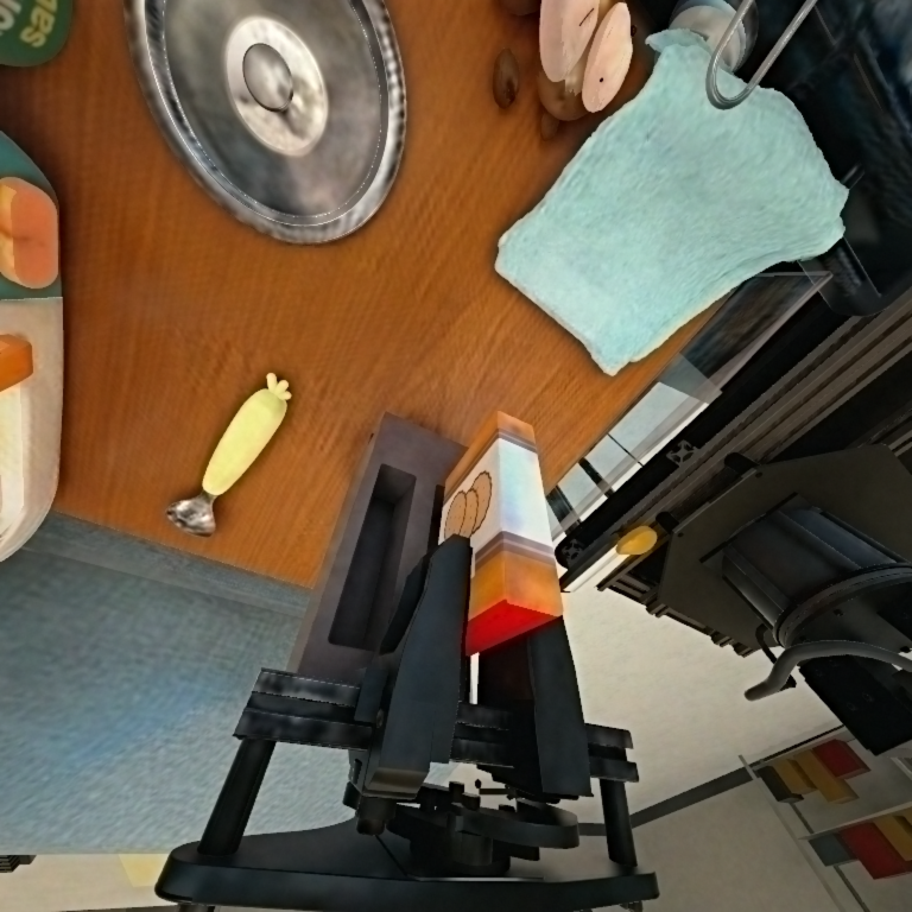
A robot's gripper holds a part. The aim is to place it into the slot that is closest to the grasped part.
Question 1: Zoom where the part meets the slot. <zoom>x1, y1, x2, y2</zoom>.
<zoom>330, 420, 710, 800</zoom>
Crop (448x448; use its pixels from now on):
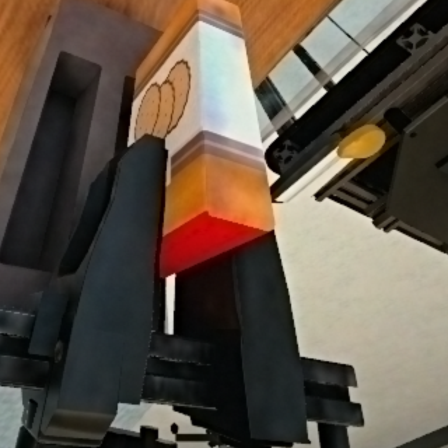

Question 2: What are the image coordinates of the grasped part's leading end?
(148, 155)

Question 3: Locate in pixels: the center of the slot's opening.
(136, 164)

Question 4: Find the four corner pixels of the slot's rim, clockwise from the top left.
(125, 74), (162, 88), (151, 290), (96, 280)

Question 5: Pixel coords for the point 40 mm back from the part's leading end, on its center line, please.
(211, 94)

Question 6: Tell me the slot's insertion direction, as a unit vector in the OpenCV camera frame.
[-0.48, 0.56, 0.67]

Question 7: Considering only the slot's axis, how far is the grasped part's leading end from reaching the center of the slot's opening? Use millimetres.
6.6 mm

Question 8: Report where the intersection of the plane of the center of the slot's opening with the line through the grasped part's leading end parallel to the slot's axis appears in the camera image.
(139, 162)

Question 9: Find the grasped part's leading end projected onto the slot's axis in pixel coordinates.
(144, 158)

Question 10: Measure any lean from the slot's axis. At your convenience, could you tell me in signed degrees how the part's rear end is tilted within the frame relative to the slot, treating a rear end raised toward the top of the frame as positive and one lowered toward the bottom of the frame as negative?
+5°

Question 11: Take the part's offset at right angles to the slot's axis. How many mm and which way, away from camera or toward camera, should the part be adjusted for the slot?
1.9 mm toward the camera.

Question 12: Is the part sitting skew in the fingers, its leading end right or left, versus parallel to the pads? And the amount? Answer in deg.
0°

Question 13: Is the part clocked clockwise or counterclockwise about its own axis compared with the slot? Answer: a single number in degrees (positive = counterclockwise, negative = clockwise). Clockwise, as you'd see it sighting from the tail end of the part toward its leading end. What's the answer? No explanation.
-1

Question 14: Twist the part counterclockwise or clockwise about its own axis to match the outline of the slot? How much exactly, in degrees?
counterclockwise, 1°
